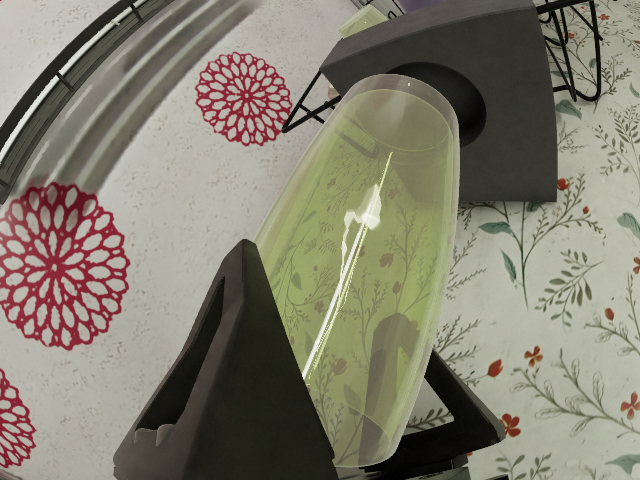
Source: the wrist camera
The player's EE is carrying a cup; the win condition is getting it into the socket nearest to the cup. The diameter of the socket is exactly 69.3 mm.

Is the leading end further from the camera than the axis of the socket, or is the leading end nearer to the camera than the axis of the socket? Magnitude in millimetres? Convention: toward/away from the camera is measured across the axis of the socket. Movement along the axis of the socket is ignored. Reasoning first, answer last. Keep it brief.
Leading end at (400, 117), socket at (428, 111)
Gap along the axis ≈ 25.4 mm
Pushed straight in, it lands at (408, 89)
Its miss has a component of 15.5 px nearer to the camera
Scale that way ≈ 1.29 px/mm
Offset = 15.5 / 1.29 = 12.0 mm
Final answer: nearer, 12.0 mm
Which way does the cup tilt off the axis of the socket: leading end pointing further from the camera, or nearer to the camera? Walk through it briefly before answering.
If it were straight, the cup would be seen about 43° from end-on
It's seen about 48° from end-on
Its rear end leans 48 - 43 = 5° further from the camera, so its leading end points nearer to the camera
Final answer: nearer
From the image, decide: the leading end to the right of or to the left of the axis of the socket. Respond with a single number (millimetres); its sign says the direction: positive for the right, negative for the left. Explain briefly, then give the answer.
Leading end at (400, 117), socket at (428, 111)
Gap along the axis ≈ 25.4 mm
Pushed straight in, it lands at (408, 89)
Its miss has a component of 24.5 px to the left
Scale that way ≈ 1.73 px/mm
Offset = 24.5 / 1.73 = 14.2 mm
Final answer: -14.2
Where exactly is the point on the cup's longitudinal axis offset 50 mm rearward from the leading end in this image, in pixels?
(374, 200)
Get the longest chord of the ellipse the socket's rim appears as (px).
116 px
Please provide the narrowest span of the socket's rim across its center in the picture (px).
85 px
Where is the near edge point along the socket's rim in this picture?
(441, 65)
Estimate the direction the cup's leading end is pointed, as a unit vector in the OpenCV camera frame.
[0.35, -0.90, 0.24]
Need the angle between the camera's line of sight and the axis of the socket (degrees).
40°
